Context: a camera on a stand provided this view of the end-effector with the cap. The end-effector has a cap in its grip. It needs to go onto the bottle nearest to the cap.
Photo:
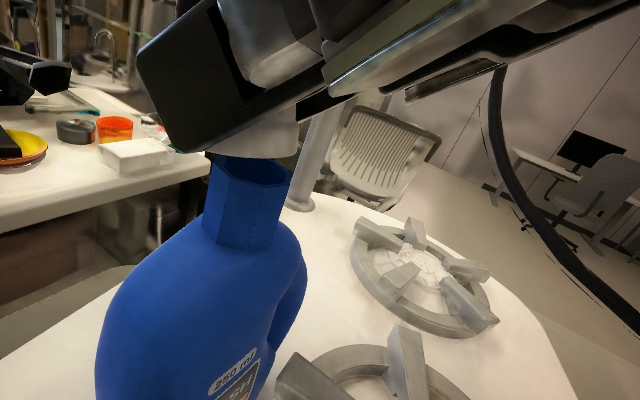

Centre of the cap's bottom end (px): (247, 147)
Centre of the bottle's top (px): (255, 168)
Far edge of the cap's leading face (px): (251, 140)
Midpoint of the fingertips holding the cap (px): (211, 110)
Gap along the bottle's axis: 3.4 mm
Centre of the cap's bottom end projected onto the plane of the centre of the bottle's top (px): (244, 159)
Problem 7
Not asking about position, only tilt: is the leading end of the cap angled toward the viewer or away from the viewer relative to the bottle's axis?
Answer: Toward
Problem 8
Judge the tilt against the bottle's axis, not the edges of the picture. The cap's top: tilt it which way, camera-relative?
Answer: Toward the camera.
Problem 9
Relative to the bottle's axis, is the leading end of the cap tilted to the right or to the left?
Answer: Right
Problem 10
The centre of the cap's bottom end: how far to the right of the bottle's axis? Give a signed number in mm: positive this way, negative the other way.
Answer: -3.2
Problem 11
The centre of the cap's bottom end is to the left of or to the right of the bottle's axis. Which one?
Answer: Left
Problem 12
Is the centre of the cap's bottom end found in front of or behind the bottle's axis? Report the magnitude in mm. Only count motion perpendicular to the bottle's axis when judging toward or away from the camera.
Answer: 3.6 mm behind
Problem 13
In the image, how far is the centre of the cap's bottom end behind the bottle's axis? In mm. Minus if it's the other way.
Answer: 3.6
